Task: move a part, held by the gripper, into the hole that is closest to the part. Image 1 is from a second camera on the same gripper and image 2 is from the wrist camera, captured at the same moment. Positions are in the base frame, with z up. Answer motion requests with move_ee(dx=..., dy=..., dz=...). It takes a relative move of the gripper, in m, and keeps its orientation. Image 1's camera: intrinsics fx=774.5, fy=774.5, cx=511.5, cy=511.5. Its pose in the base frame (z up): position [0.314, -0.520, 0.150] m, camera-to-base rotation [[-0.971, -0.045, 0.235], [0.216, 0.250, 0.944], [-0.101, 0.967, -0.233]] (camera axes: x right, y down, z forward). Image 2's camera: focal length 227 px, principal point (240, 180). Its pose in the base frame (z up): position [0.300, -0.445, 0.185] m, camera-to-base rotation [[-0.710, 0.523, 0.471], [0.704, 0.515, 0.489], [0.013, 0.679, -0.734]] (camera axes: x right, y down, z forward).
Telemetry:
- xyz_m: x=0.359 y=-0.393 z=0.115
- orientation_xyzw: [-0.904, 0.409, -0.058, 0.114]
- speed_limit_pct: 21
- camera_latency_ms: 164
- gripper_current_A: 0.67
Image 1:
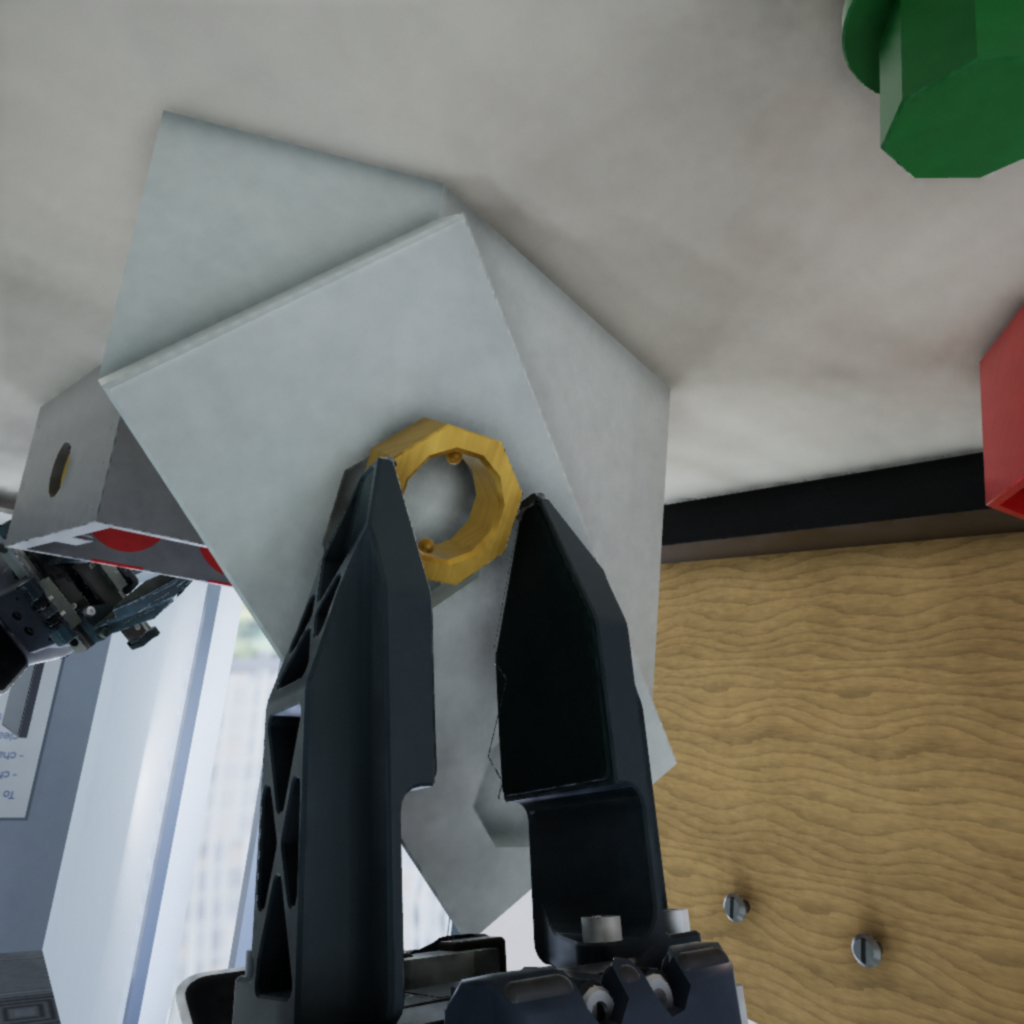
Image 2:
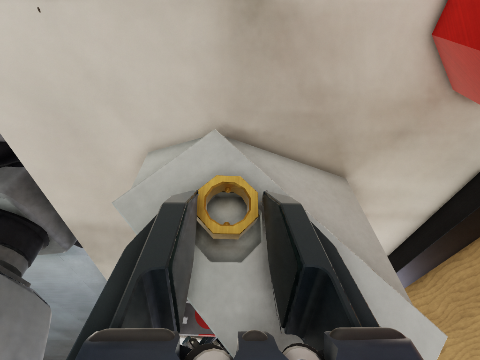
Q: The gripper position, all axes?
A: x=0.359 y=-0.393 z=0.115
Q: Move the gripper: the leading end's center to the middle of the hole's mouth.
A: move_ee(dx=0.003, dy=0.003, dz=0.005)
